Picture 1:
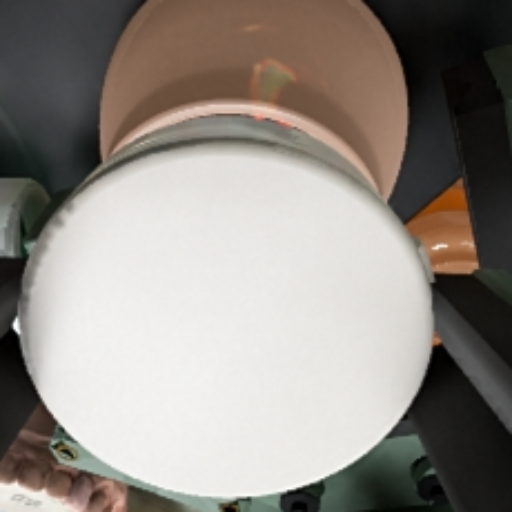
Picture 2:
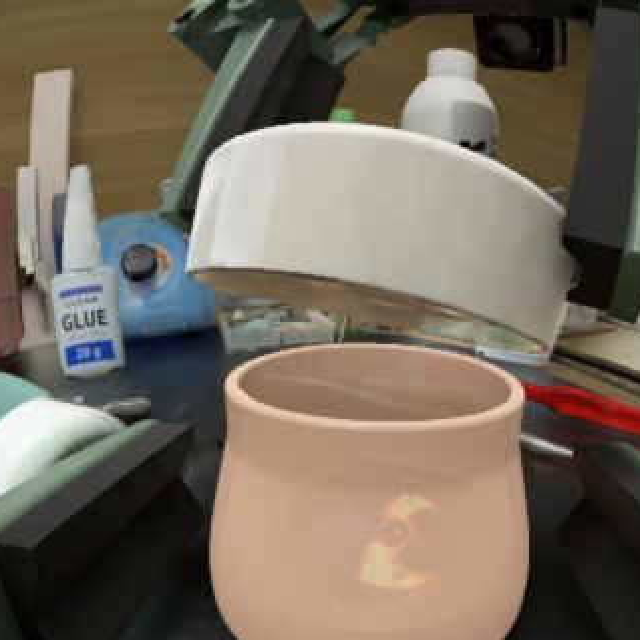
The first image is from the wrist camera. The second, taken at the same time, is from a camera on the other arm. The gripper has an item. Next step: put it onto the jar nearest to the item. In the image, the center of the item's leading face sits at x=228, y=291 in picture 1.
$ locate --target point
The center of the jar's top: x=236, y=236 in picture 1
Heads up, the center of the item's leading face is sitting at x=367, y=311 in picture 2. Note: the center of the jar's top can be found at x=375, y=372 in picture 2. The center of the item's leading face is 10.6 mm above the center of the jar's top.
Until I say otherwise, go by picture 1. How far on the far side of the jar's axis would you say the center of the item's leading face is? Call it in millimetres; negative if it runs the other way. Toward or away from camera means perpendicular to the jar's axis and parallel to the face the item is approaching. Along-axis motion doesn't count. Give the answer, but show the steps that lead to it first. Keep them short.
Picture 1: leading end at x=228, y=291, jar at x=236, y=236
Picture 2: leading end at x=367, y=311, jar at x=375, y=372
Let g be the gap along the axis, d the offset away from picture 1's camera, and s the offset to the right in picture 1
s ≈ 0.0 mm
In picture 1 it looks 9.0 mm out along the axis: 0.62 g + 0.78 d = 9.0
In picture 2 it looks 9.5 mm out along the axis: 0.97 g - 0.22 d - 0.13 s = 9.5
Solving: g = 10.5 mm, d = 3.2 mm
Answer: 3.2
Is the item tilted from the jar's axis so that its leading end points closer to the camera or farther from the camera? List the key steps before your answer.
If it were straight, the item would be seen about 43° from end-on
It's seen about 28° from end-on
Its back end leans 43 - 28 = 15° closer to the camera, so its leading end points farther from the camera
Answer: farther
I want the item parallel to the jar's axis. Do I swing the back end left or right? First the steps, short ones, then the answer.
Leading end at x=228, y=291
10 mm back along its center line: x=226, y=322
If it were straight, that would be at x=221, y=336
The difference has a component of 3.0 px right
At about 6.61 px/mm, that's 3.0 / 6.61 = 0.5 mm
Its back end leans asin(0.5 / 10) = 3° that way, so its leading end points left
Answer: left
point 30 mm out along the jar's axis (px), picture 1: x=215, y=371
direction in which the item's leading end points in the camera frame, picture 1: [0.02, -0.50, 0.86]
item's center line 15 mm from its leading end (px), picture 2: x=388, y=221
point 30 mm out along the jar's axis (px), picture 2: x=382, y=190
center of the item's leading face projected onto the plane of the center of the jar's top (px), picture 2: x=365, y=376
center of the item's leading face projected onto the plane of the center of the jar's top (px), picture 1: x=234, y=250
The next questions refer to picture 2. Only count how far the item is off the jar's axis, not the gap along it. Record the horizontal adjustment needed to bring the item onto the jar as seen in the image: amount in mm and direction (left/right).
1.6 mm right
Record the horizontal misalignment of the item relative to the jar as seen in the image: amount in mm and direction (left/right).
1.6 mm left
